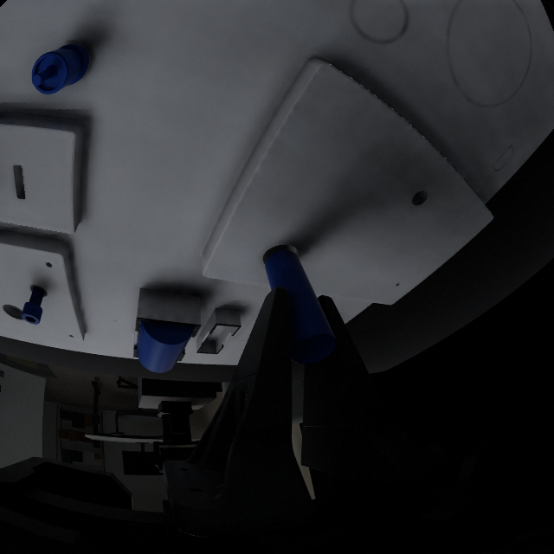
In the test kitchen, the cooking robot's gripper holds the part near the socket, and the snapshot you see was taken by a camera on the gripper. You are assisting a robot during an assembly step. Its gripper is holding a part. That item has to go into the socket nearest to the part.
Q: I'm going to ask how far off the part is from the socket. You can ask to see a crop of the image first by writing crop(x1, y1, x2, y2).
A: crop(220, 220, 390, 390)
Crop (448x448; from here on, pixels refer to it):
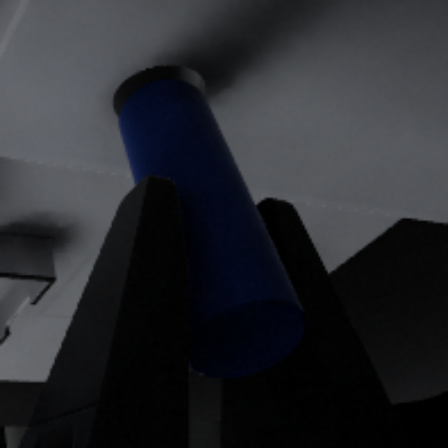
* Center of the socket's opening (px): (159, 97)
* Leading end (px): (163, 116)
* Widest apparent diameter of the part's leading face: 92 px
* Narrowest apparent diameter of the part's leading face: 72 px
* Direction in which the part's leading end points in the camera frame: [-0.20, -0.61, 0.77]
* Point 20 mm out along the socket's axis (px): (183, 190)
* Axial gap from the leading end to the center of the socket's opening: 4.8 mm
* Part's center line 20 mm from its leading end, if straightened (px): (187, 213)
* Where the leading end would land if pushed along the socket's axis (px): (158, 96)

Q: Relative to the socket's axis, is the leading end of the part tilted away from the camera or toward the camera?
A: Away

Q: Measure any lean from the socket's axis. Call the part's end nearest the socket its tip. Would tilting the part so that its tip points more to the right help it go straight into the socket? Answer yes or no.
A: yes

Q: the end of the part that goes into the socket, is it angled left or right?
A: left
